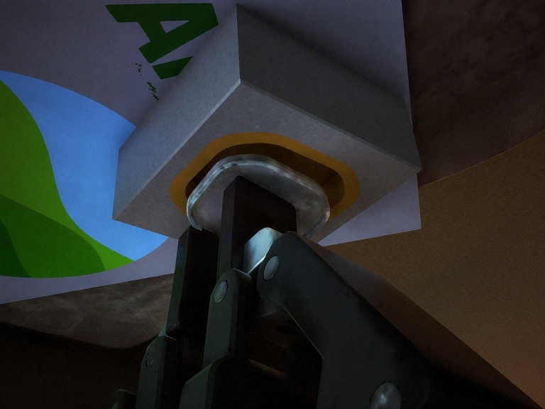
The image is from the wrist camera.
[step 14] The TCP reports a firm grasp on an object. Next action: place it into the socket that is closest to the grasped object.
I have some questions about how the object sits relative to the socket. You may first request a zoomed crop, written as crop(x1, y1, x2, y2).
crop(100, 20, 420, 340)
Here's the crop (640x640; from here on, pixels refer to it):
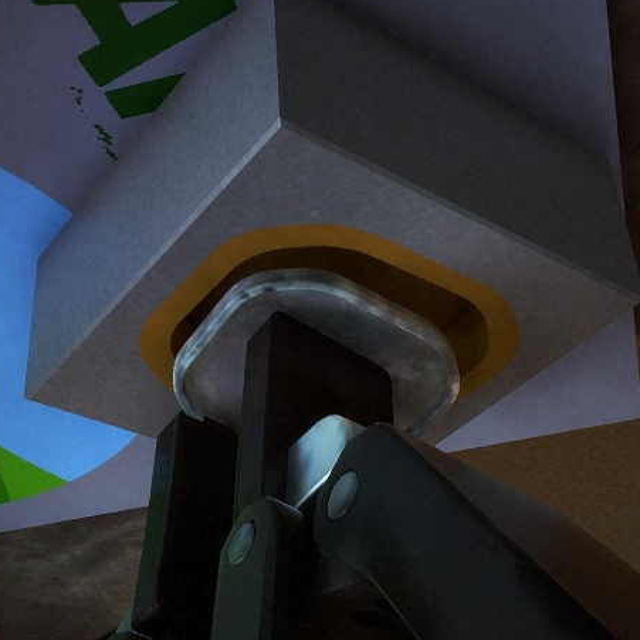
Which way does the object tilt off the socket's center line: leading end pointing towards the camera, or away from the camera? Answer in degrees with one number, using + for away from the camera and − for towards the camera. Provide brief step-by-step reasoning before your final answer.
If it were straight, the object would be seen about 55° from end-on
It's seen about 43° from end-on
Its tail end leans 55 - 43 = 12° towards the camera, so its leading end points away from the camera
=> 12
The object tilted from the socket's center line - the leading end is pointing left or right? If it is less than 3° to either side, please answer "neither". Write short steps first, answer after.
Leading end at [317, 371]
10 mm back along its center line: [321, 419]
If it were straight, that would be at [320, 428]
The difference has a component of 1.6 px right
At about 6.99 px/mm, that's 1.6 / 6.99 = 0.2 mm
Its tail end leans asin(0.2 / 10) = 1° that way, so its leading end points left
=> neither
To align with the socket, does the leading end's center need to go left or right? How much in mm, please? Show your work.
Leading end at [317, 371], socket at [332, 346]
Gap along the axis ≈ 4.5 mm
Pushed straight in, it lands at [315, 347]
Its miss has a component of 16.8 px left
Scale that way ≈ 6.64 px/mm
Offset = 16.8 / 6.64 = 2.5 mm
=> right, 2.5 mm
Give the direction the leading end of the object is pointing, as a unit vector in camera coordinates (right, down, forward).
[-0.08, -0.68, 0.73]
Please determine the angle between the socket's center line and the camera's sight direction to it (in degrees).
54°
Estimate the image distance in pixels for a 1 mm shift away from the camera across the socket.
3.9
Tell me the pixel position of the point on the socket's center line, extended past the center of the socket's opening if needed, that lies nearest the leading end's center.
[334, 370]
